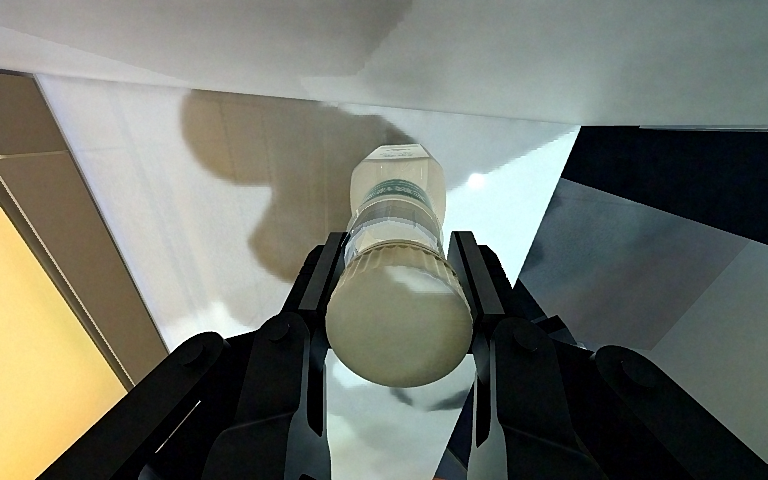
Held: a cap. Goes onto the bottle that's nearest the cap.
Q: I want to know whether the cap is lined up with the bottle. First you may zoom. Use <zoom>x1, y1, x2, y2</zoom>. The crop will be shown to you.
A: <zoom>310, 180, 510, 380</zoom>
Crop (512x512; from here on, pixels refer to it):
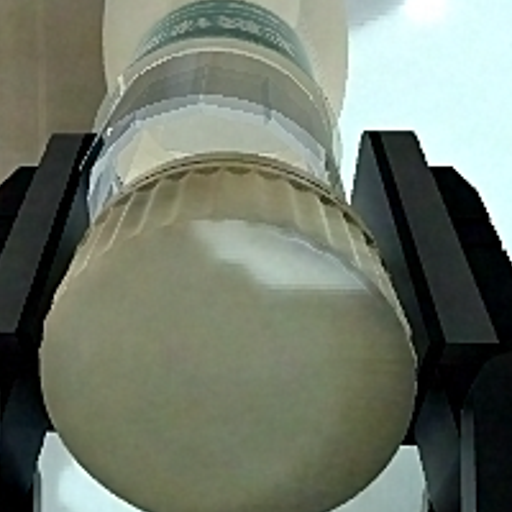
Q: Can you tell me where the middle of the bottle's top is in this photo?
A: [208, 221]
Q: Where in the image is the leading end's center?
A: [227, 296]
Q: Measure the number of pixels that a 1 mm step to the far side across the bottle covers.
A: 6.0
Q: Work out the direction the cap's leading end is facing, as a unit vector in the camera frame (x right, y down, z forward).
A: [0.09, -0.30, 0.95]
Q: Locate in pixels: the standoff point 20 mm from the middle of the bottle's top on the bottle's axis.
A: [198, 319]
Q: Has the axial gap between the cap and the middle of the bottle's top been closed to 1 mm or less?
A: no
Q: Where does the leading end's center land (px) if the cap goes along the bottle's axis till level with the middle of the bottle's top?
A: [229, 262]
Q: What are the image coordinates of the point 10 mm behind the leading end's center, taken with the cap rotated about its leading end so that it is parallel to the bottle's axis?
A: [225, 351]
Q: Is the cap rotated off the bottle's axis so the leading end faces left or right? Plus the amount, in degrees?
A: right, 1°
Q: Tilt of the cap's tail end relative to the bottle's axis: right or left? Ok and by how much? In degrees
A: left, 1°
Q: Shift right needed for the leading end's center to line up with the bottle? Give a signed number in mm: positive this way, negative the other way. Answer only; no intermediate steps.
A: -3.3
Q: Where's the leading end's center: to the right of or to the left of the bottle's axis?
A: right
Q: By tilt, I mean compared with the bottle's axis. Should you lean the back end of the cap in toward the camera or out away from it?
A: away
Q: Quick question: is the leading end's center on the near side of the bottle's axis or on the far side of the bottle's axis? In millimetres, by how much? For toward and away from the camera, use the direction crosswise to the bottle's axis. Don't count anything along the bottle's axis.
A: far side, 6.8 mm
